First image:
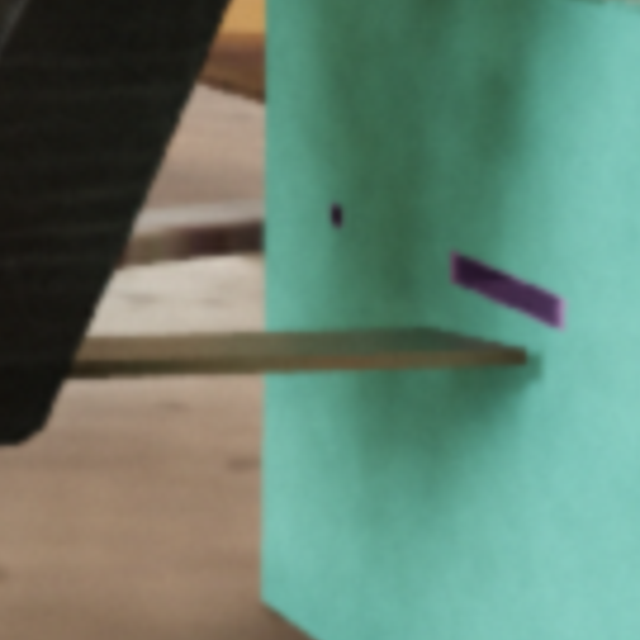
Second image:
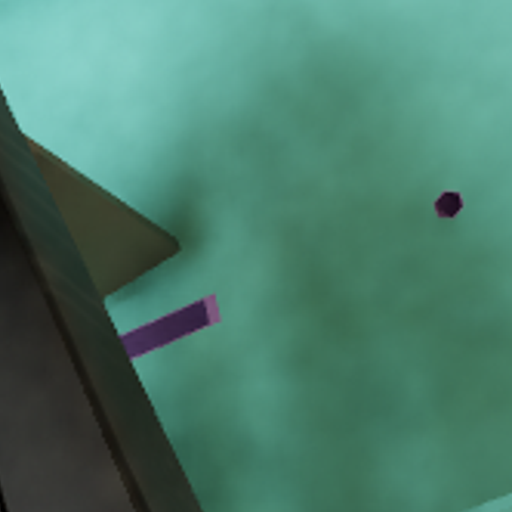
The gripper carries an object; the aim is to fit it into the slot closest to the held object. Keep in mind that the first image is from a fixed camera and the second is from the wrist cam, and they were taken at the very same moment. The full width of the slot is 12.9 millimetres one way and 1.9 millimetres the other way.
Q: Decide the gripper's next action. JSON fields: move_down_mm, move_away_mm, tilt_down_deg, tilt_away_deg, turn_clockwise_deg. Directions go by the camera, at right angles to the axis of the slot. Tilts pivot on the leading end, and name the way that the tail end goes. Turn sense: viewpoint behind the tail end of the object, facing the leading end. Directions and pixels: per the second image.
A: {"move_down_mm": 2.5, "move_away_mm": -2.6, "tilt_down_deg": -2, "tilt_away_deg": 1, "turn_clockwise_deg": 7}
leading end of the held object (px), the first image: (478, 345)
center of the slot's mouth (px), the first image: (505, 289)
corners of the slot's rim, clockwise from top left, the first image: (456, 253), (559, 297), (557, 327), (456, 282)
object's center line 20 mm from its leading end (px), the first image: (173, 355)
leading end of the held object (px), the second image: (107, 289)
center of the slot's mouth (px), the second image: (124, 348)
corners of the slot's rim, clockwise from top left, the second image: (42, 371), (203, 299), (209, 324), (46, 395)
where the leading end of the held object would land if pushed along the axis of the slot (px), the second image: (119, 298)
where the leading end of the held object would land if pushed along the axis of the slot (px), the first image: (499, 344)
